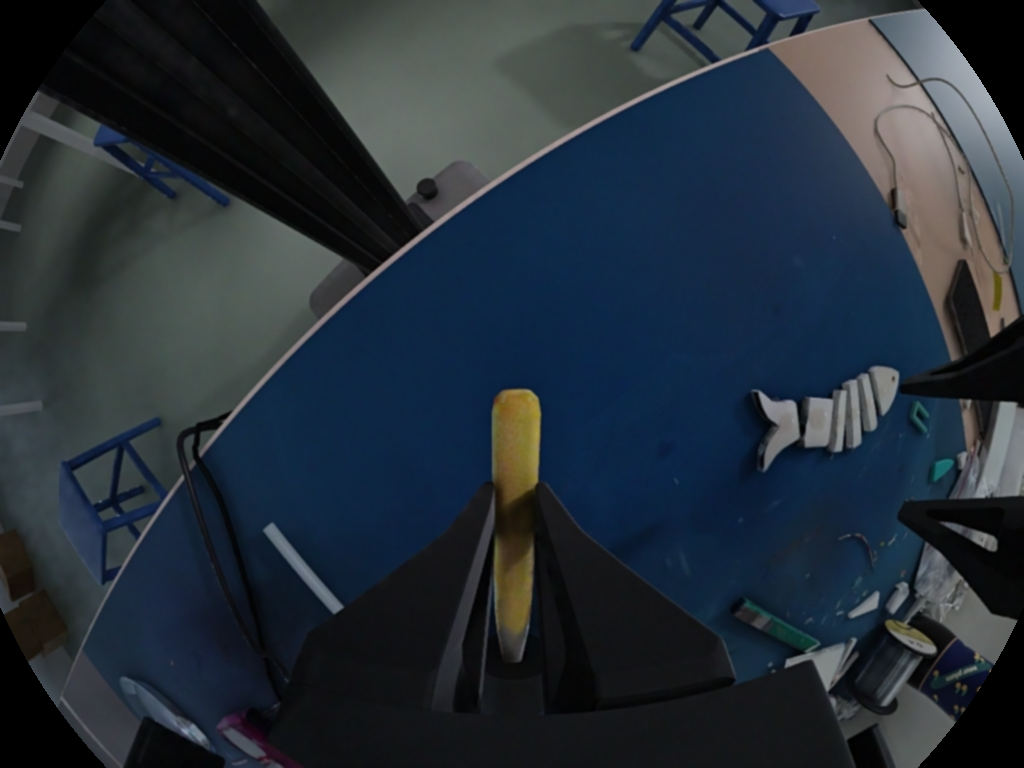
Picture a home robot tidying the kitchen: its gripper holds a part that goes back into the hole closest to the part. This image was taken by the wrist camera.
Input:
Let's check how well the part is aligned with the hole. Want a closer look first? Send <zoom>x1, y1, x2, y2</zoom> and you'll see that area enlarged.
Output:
<zoom>450, 590, 560, 700</zoom>
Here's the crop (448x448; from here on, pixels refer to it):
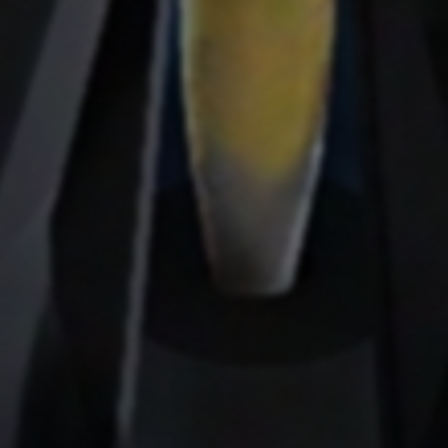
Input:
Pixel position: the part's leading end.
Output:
(252, 280)
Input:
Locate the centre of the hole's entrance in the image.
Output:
(258, 262)
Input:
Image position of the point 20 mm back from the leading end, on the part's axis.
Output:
(254, 172)
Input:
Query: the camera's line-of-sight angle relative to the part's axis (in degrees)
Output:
33
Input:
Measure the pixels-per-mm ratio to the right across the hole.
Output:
9.4
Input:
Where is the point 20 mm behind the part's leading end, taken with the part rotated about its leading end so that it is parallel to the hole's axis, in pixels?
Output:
(254, 143)
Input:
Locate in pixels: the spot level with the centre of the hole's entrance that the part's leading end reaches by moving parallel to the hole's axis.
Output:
(252, 290)
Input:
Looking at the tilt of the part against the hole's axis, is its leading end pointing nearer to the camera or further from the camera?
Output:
further
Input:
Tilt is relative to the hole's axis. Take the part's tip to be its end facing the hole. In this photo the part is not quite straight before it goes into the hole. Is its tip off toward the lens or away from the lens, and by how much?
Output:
Away from the lens, 12°
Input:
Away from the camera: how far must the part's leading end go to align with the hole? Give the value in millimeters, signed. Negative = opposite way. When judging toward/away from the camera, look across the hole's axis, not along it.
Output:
4.6
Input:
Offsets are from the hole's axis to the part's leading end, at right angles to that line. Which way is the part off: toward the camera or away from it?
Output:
Toward the camera, 4.6 mm.
